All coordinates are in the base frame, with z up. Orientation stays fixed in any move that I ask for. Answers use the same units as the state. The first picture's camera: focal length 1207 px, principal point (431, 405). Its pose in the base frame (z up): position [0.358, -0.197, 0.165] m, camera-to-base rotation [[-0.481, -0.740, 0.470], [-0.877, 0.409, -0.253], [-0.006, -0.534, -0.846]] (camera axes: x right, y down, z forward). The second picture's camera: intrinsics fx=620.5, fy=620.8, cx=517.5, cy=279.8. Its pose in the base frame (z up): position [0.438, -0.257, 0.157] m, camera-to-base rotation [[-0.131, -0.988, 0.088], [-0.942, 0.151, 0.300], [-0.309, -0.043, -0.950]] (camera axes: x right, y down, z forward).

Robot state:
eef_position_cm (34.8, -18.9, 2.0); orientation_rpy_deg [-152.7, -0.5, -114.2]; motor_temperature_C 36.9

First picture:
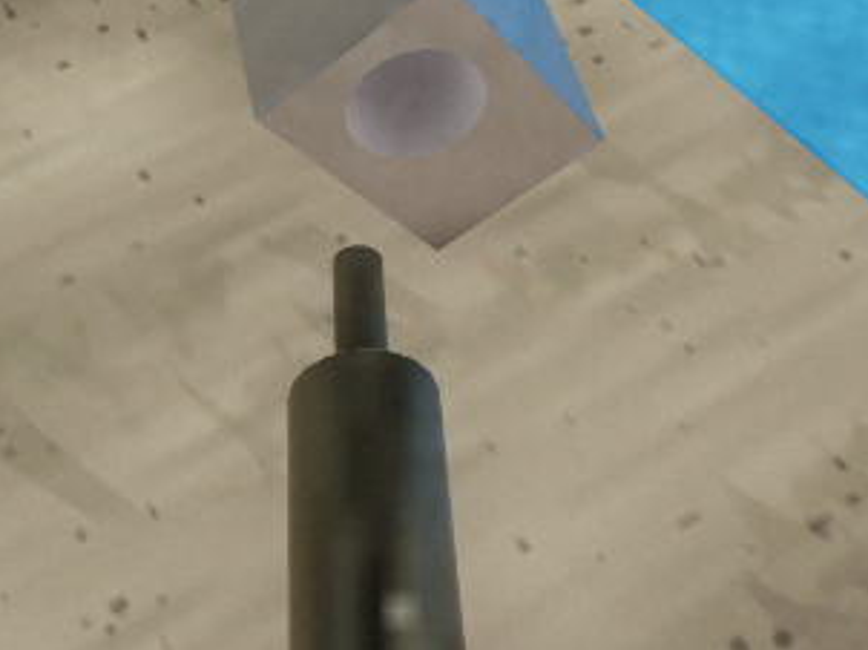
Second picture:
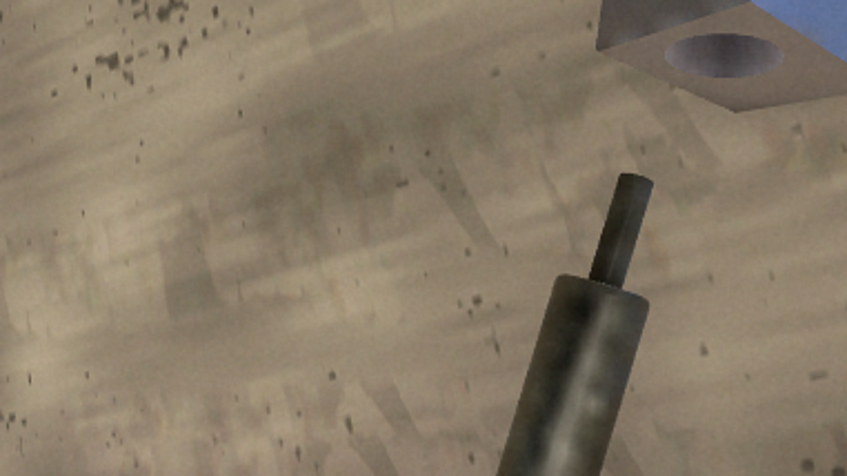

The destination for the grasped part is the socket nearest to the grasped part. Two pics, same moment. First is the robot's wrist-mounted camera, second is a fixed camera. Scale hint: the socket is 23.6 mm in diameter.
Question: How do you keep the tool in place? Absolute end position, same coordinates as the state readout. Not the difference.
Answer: (34.8, -18.9, 2.0)
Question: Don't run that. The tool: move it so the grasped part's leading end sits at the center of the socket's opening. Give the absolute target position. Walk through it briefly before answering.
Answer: Now at (34.8, -18.9, 2.0)
Move by (2.0, -2.2, 0.6)
x: 34.8 + 2.0 = 36.8
y: -18.9 - 2.2 = -21.1
z: 2.0 + 0.6 = 2.6
Final answer: (36.8, -21.1, 2.6)
